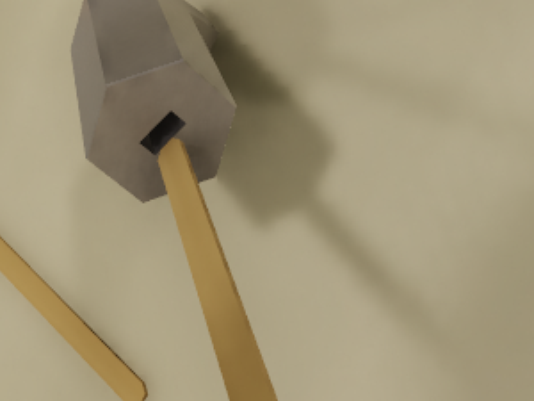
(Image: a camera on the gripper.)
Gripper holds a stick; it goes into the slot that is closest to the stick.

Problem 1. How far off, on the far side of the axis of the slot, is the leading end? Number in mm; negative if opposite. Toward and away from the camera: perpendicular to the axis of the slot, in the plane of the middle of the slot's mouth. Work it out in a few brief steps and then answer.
Leading end at [168, 146], slot at [162, 133]
Gap along the axis ≈ 1.4 mm
Pushed straight in, it lands at [167, 142]
Its miss has a component of 10.4 px away from the camera
Scale that way ≈ 4.8 px/mm
Offset = 10.4 / 4.8 = 2.2 mm
Final answer: 2.2
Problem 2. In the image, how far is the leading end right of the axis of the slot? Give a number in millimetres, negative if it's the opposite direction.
0.3
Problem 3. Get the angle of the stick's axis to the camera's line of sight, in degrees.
29 degrees
